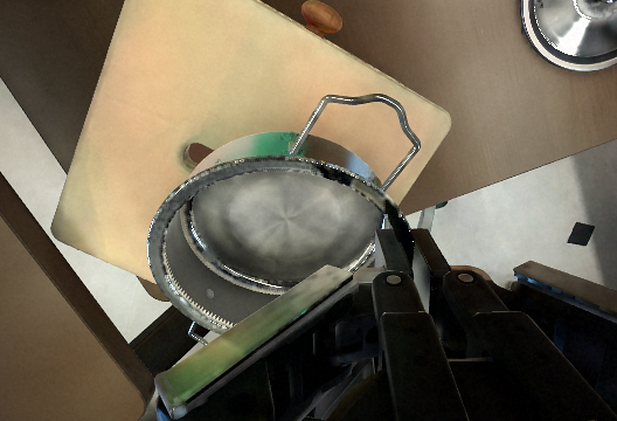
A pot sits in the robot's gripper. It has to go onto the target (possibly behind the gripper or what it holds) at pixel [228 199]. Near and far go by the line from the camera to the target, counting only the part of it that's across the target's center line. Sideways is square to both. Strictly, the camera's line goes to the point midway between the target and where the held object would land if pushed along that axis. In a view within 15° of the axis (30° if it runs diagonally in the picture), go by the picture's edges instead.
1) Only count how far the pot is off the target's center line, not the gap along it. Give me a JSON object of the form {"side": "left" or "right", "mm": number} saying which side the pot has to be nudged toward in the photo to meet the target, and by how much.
{"side": "left", "mm": 27.4}
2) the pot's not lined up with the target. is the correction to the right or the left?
to the left
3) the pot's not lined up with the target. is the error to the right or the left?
to the right
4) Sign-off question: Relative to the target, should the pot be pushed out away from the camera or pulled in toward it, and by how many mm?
Out away from the camera, 12.6 mm
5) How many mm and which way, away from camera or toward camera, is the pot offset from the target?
12.6 mm toward the camera.
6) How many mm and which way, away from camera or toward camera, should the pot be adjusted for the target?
12.6 mm away from the camera.
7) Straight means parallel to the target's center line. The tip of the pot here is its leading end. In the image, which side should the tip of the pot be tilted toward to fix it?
Right
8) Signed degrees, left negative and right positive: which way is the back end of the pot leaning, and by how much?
+6.6°
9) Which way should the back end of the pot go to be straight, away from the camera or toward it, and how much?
Toward the camera, 13.6 degrees.
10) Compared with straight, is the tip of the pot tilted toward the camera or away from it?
The tip is tilted 13.6° toward the camera.
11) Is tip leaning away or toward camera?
toward
